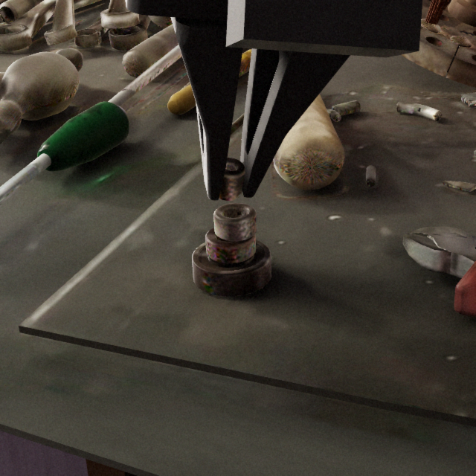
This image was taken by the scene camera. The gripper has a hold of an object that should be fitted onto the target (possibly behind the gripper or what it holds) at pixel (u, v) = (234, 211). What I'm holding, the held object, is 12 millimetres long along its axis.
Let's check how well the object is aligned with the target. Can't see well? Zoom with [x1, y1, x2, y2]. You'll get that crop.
[180, 130, 290, 240]
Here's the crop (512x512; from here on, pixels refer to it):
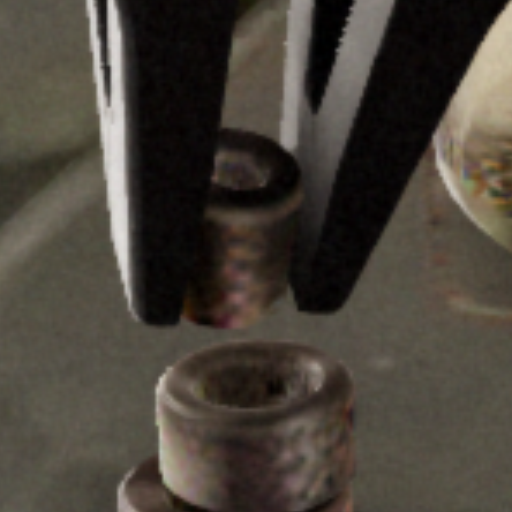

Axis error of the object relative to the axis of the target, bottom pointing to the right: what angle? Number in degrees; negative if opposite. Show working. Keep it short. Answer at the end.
Bottom at (216, 289)
10 mm back along its center line: (232, 190)
If it were straight, that would be at (210, 174)
The difference has a component of 22.1 px to the right
At about 12.74 px/mm, that's 22.1 / 12.74 = 1.7 mm
Its tail end leans asin(1.7 / 10) = 10° that way, so its bottom points to the left
Answer: -10

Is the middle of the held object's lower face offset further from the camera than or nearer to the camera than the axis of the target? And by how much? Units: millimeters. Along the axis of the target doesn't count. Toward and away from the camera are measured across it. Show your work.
Bottom at (216, 289), target at (255, 376)
Gap along the axis ≈ 7.9 mm
Pushed straight on, it lands at (221, 379)
Its miss has a component of 0.4 px nearer to the camera
Scale that way ≈ 5.4 px/mm
Offset = 0.4 / 5.4 = 0.1 mm
Answer: nearer, 0.1 mm

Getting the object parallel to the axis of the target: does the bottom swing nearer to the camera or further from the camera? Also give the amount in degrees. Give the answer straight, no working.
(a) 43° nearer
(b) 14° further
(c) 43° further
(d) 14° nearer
d

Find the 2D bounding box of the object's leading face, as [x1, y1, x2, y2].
[145, 245, 286, 335]

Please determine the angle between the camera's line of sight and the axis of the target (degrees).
64°

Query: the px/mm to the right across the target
12.4

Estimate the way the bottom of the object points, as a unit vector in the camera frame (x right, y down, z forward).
[-0.14, 0.75, 0.65]

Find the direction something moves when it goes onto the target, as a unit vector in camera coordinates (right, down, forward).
[0.04, 0.89, 0.46]

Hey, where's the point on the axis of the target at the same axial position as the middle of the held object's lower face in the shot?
(250, 287)
